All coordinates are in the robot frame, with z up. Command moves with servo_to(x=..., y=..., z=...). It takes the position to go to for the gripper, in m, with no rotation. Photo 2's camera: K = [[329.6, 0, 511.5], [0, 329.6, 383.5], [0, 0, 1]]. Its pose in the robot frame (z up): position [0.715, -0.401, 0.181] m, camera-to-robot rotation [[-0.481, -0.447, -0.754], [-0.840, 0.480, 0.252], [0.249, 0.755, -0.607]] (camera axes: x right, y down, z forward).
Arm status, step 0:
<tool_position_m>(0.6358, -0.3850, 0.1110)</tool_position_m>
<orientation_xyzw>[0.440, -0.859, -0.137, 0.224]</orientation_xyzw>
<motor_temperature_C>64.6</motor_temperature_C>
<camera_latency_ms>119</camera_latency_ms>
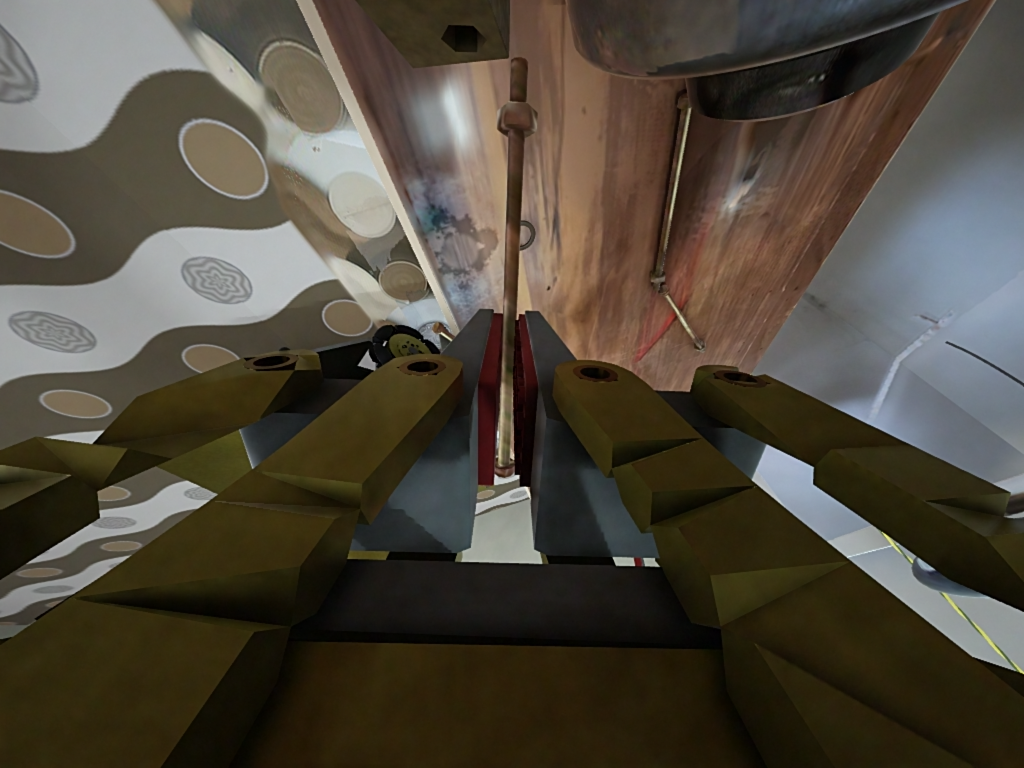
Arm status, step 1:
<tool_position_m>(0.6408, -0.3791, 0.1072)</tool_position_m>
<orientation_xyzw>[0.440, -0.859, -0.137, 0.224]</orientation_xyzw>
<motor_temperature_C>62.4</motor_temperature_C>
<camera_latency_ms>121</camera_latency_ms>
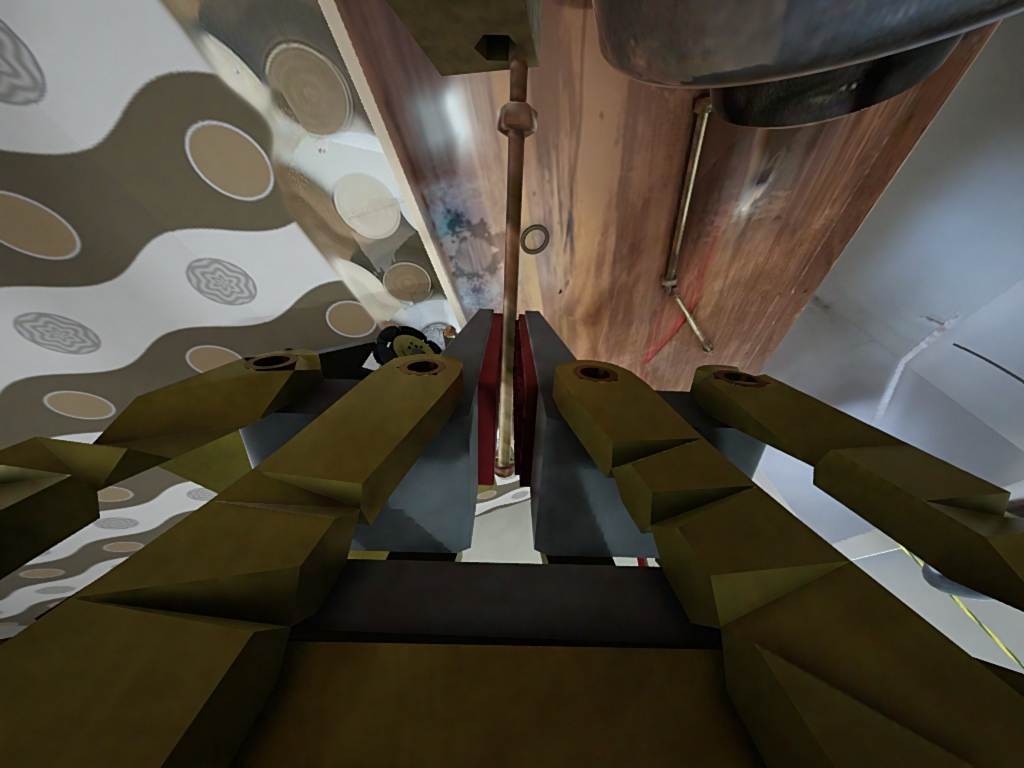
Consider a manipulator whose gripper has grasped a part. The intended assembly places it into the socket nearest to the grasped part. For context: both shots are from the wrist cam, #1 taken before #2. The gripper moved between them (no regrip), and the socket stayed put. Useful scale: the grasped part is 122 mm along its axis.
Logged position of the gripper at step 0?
(0.6358, -0.3850, 0.1110)

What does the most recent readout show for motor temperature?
62.4 C
